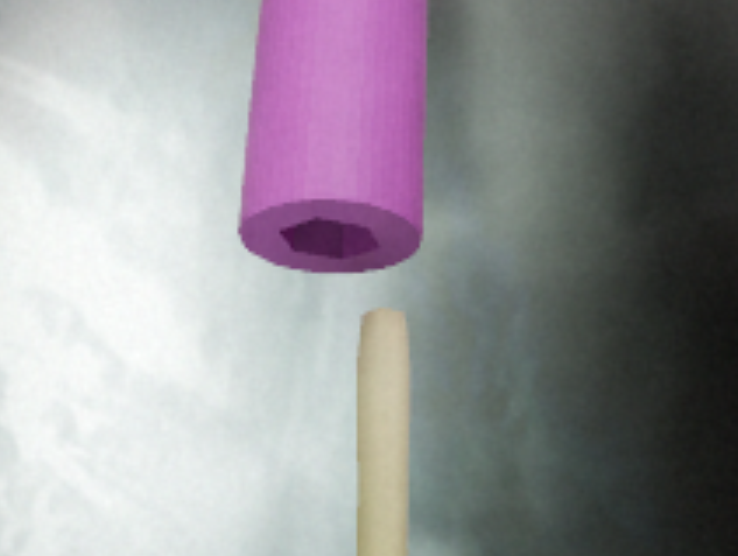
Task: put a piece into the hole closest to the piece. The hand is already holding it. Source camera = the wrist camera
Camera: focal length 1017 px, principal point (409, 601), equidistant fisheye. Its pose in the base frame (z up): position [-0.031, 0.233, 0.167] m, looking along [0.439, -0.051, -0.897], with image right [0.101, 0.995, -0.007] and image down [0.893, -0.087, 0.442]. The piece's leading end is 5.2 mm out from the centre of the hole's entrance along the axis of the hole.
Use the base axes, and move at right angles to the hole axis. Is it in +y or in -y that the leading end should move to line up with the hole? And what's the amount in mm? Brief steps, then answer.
Move right ≈ -7.0 mm, along [0.15, 0.99, -0.05]
Move away from the camera ≈ -9.7 mm, along [0.50, -0.12, -0.86]
y: -7.0 × 0.99 + -9.7 × -0.12 = -5.8 mm
So: 5.8 mm -y
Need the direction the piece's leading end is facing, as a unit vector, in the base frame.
[-0.77, 0.07, -0.63]
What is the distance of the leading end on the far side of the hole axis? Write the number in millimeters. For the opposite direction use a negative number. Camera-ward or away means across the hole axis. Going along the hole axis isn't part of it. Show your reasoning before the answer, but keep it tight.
Leading end at (384, 309), hole at (330, 239)
Gap along the axis ≈ 5.2 mm
Pushed straight in, it lands at (385, 272)
Its miss has a component of 31.0 px away from the camera
Scale that way ≈ 3.19 px/mm
Offset = 31.0 / 3.19 = 9.7 mm
So: 9.7
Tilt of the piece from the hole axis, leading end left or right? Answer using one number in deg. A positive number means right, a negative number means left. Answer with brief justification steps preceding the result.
Leading end at (384, 309)
20 mm back along its center line: (383, 455)
If it were straight, that would be at (379, 462)
The difference has a component of 2.6 px right
At about 8.25 px/mm, that's 2.6 / 8.25 = 0.3 mm
Its back end leans asin(0.3 / 20) = 1° that way, so its leading end points left
So: -1
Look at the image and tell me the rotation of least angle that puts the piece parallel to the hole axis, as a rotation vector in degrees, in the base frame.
[2, 8, -1]
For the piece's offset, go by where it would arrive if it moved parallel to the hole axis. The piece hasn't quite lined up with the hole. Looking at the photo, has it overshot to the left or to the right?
It has overshot to the right.
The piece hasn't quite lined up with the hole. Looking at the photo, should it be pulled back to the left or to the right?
It should be pulled back to the left.
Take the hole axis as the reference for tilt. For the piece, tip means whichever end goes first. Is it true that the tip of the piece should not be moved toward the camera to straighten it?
No
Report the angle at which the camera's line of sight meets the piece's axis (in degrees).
61
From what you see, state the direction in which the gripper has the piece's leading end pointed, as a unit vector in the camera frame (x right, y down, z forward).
[0.00, -0.98, 0.22]
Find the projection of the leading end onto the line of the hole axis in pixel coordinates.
(328, 279)
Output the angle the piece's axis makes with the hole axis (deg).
9
